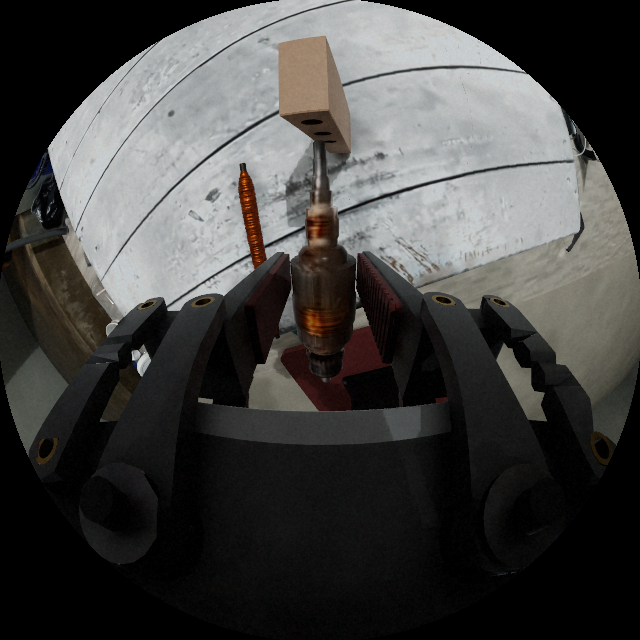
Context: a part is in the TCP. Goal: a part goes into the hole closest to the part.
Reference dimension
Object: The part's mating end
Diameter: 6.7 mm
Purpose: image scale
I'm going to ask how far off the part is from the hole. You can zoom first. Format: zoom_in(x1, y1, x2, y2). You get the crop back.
zoom_in(260, 100, 360, 200)
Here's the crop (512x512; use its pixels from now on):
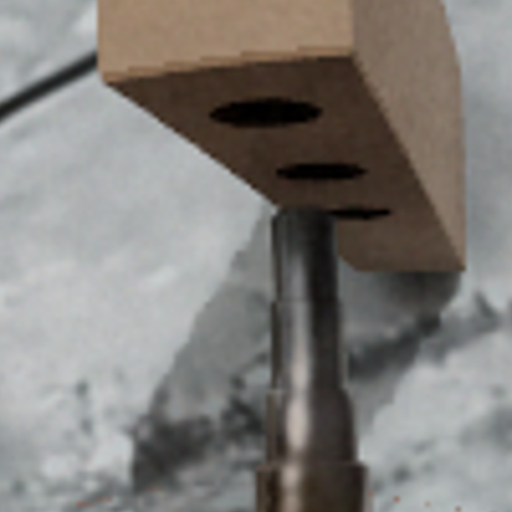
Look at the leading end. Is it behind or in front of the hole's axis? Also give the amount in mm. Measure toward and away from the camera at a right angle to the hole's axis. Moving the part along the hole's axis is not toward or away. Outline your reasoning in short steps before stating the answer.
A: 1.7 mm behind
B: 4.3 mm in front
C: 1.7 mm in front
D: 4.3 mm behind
Leading end at [303, 211], hole at [321, 172]
Gap along the axis ≈ 2.9 mm
Pushed straight in, it lands at [302, 182]
Its miss has a component of 10.0 px away from the viewer
Scale that way ≈ 2.34 px/mm
Offset = 10.0 / 2.34 = 4.3 mm
=> D
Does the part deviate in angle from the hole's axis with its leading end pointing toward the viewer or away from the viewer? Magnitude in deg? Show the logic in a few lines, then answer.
If it were straight, the part would be seen about 79° from end-on
It's seen about 78° from end-on
Its rear end leans 79 - 78 = 1° toward the viewer, so its leading end points away from the viewer
=> away, 1°
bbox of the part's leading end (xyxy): [270, 205, 336, 217]
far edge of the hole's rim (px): [321, 181]
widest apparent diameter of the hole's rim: 91 px
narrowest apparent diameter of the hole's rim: 18 px
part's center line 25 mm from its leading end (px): [312, 470]
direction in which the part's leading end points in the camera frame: [-0.03, -0.83, -0.56]
